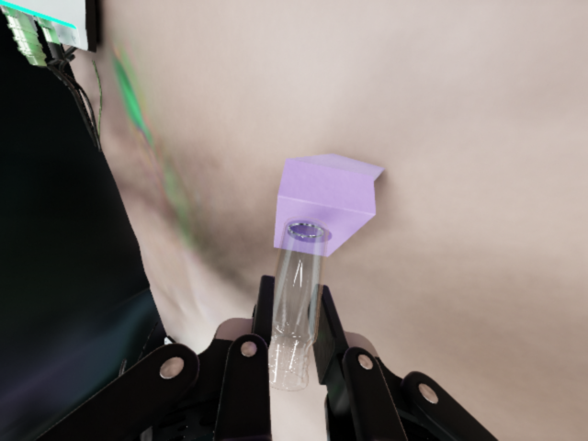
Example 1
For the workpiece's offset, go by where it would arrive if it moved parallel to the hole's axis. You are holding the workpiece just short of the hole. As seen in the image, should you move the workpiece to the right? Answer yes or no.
Yes
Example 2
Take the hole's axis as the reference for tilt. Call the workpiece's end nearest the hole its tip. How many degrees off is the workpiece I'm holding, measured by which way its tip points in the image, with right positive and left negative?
2°
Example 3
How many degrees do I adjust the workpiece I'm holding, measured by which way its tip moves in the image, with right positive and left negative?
-2°
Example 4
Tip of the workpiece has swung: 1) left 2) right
2
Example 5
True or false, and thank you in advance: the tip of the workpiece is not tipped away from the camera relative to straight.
True
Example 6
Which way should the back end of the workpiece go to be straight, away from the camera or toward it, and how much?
Toward the camera, 4 degrees.
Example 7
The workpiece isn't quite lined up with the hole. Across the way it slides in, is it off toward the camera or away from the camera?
toward
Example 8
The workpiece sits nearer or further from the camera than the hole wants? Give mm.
Nearer, 17.5 mm.
